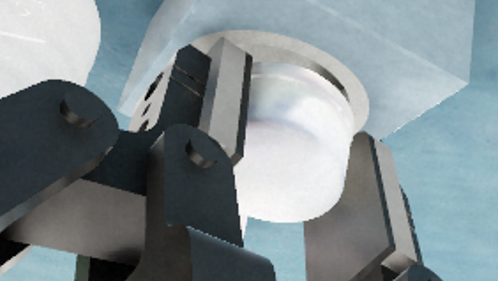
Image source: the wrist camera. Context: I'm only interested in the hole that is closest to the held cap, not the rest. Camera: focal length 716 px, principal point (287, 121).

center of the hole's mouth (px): (270, 95)
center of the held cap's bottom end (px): (284, 111)
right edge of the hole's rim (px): (349, 114)
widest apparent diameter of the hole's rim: 161 px
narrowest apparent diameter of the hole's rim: 88 px
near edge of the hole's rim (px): (281, 47)
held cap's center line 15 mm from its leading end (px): (270, 164)
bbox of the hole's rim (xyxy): [192, 43, 350, 139]
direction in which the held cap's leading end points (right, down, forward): [0.18, -0.71, 0.69]
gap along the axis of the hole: 4.7 mm
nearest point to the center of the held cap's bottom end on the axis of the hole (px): (266, 113)
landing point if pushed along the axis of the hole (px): (288, 94)
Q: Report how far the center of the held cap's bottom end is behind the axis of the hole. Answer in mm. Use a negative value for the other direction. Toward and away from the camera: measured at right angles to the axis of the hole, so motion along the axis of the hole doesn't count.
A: -2.3
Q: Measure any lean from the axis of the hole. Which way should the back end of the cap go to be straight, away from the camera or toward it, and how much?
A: Away from the camera, 11 degrees.
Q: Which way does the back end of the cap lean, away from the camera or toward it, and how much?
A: Toward the camera, 11 degrees.
